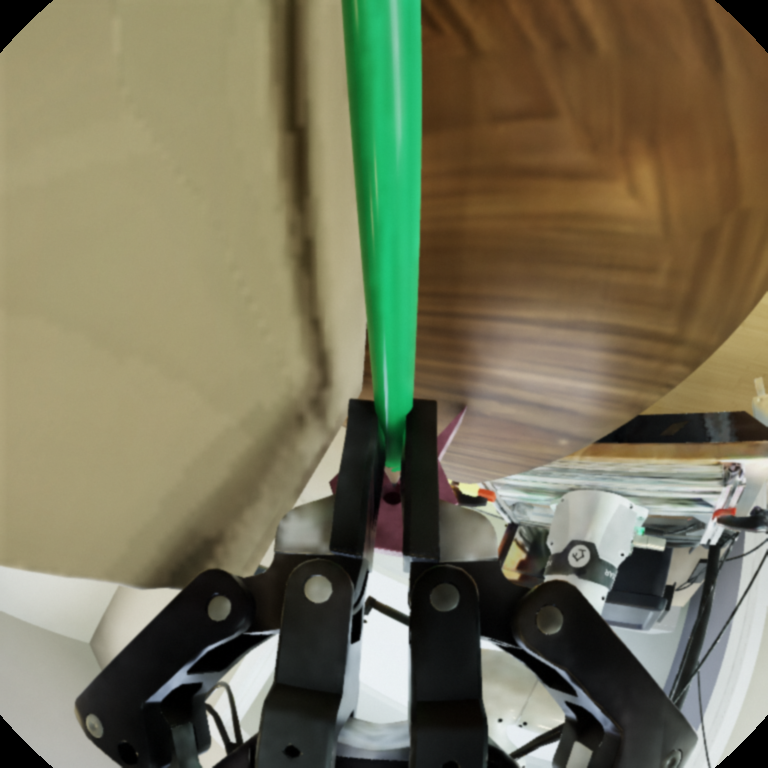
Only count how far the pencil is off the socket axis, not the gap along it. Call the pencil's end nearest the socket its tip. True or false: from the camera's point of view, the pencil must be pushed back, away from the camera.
False
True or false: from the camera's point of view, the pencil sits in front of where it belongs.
False
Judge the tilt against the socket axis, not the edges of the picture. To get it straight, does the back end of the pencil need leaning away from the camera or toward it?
Toward the camera
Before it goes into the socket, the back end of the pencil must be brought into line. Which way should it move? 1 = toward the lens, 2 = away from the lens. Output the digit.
1
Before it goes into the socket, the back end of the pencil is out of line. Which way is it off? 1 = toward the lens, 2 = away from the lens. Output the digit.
2
